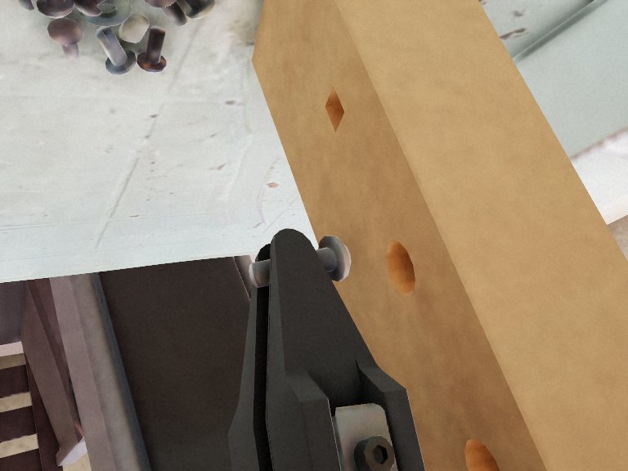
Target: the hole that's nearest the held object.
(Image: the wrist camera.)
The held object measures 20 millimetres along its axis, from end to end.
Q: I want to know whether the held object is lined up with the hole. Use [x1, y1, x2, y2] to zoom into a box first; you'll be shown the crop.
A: [240, 140, 480, 380]
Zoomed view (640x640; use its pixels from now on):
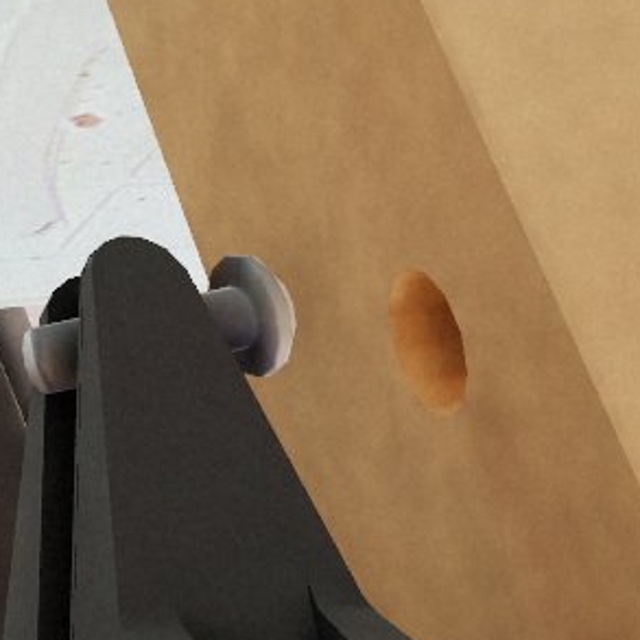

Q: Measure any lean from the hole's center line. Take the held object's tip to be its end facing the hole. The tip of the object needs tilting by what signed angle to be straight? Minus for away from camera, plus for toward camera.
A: +13°
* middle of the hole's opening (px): [426, 342]
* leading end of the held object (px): [270, 310]
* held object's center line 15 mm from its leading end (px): [102, 347]
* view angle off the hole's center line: 63°
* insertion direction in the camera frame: [0.92, -0.18, 0.34]
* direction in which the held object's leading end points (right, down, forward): [0.82, -0.16, 0.55]

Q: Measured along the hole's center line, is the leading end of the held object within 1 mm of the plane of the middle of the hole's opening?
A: no
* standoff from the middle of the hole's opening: 12.5 mm
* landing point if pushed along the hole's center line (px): [413, 279]
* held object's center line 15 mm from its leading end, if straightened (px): [85, 349]
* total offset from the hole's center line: 5.0 mm
